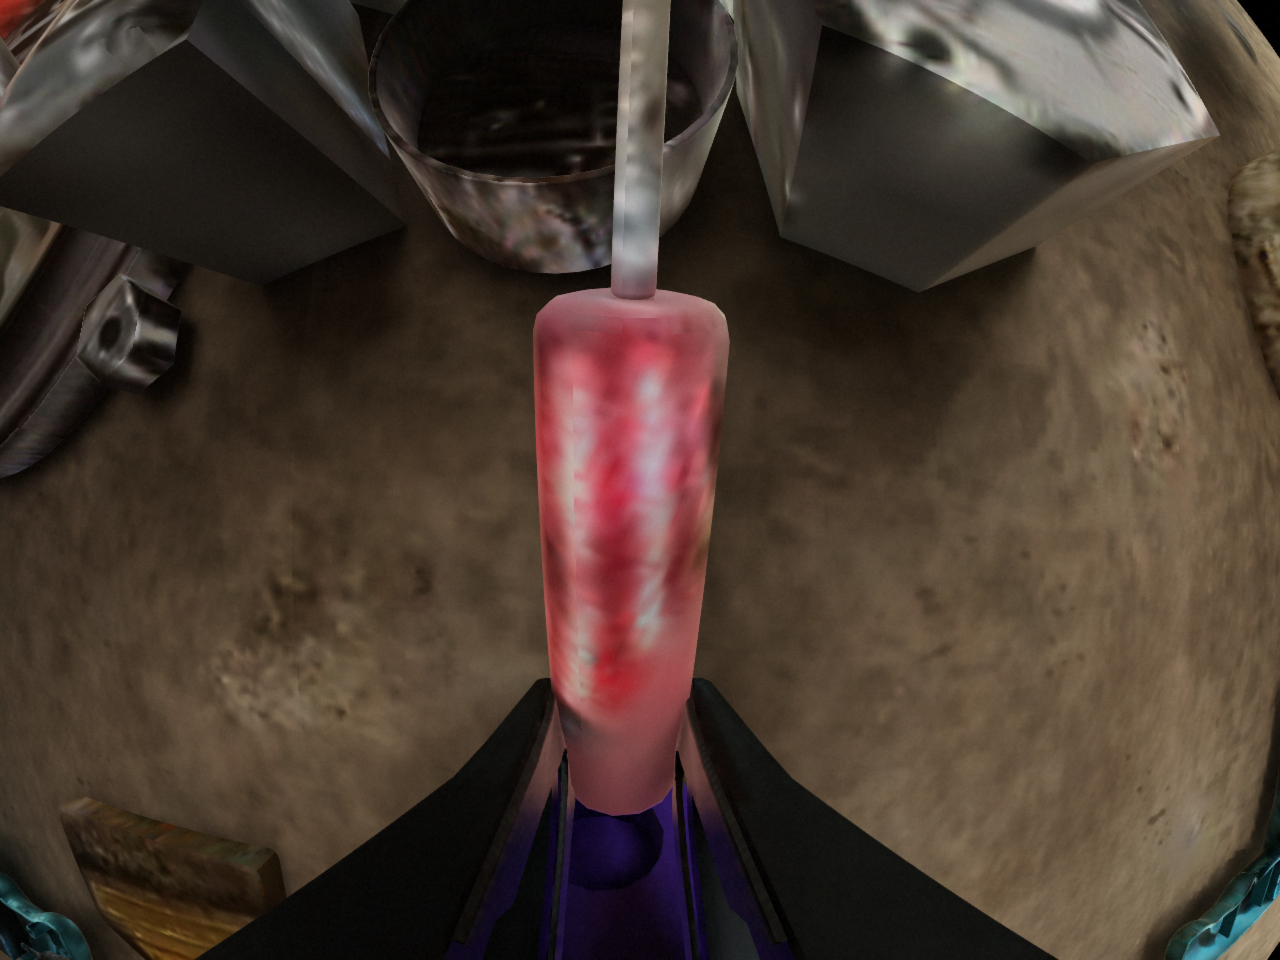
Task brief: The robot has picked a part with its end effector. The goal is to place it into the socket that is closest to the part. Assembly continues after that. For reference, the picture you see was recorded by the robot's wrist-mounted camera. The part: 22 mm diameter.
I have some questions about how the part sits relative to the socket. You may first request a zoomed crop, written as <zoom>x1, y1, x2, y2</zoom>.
<zoom>260, 320, 900, 960</zoom>
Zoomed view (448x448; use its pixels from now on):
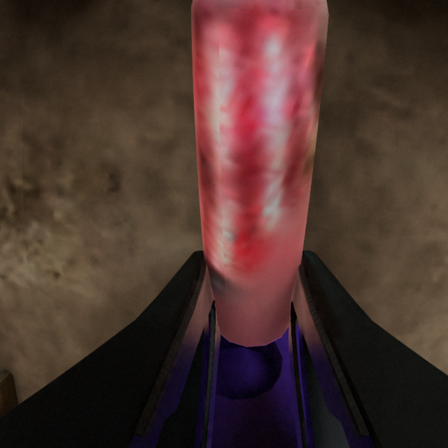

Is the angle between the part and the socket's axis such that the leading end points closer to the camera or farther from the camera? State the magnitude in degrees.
Farther, 0.8 deg

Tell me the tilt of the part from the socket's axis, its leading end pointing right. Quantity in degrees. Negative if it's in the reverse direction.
1.0

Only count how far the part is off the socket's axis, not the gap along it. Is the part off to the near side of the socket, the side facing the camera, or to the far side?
far

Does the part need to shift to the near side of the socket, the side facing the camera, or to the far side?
near

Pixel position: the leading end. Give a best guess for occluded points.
[251, 317]

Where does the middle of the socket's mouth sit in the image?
[238, 361]

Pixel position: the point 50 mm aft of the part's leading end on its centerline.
[255, 164]

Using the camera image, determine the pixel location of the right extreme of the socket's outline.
[283, 362]

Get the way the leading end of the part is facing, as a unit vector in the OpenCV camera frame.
[-0.04, 0.89, 0.46]

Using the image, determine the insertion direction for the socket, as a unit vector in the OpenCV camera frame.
[-0.06, 0.89, 0.44]

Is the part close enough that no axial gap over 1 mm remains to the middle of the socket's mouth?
No

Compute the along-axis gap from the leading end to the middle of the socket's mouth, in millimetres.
20.6 mm

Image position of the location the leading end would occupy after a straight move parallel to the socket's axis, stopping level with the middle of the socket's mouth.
[249, 355]

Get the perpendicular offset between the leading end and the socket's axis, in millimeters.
3.9 mm
